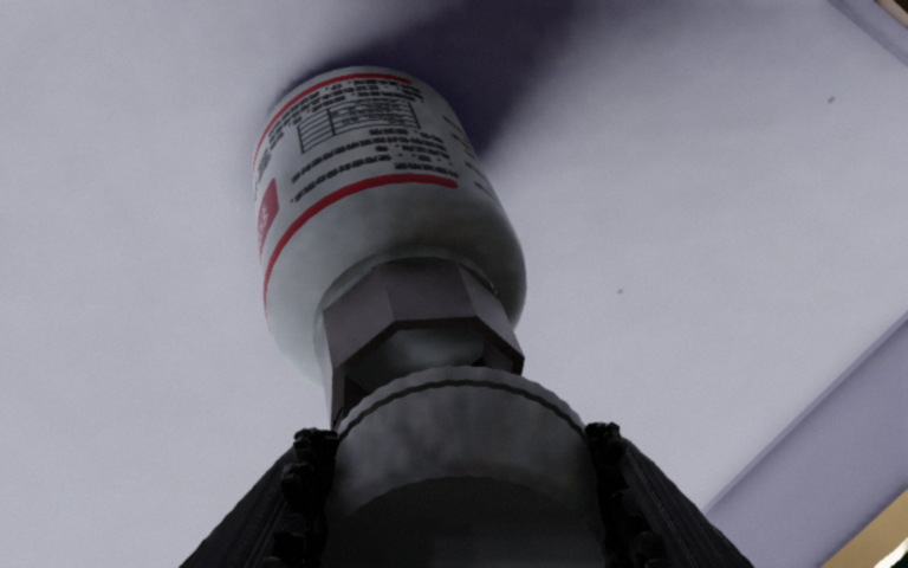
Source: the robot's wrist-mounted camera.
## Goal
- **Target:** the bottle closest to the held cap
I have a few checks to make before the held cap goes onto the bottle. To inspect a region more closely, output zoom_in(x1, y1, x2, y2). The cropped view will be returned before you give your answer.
zoom_in(280, 188, 660, 568)
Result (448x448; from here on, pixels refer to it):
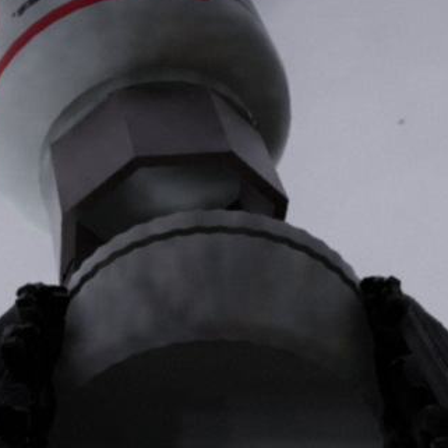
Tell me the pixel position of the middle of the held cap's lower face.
(215, 336)
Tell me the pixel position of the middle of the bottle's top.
(174, 243)
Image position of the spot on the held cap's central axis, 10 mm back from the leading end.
(215, 417)
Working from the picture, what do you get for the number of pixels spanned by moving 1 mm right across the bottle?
10.0
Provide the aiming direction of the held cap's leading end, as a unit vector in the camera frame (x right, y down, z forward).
[0.00, -0.51, 0.86]
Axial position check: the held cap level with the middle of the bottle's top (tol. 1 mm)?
no
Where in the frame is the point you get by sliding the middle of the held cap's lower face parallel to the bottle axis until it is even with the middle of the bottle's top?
(190, 254)
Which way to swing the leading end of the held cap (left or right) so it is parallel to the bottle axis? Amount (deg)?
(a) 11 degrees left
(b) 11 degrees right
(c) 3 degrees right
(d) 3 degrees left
a
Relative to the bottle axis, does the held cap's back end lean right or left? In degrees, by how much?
left, 11 degrees
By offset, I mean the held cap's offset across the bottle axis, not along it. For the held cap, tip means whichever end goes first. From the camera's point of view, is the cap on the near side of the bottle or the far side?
The far side.
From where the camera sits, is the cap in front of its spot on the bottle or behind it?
behind
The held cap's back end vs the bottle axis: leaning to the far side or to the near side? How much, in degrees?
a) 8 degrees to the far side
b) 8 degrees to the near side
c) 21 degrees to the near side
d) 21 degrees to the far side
b
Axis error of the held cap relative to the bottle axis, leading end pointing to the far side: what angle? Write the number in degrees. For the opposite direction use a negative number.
8
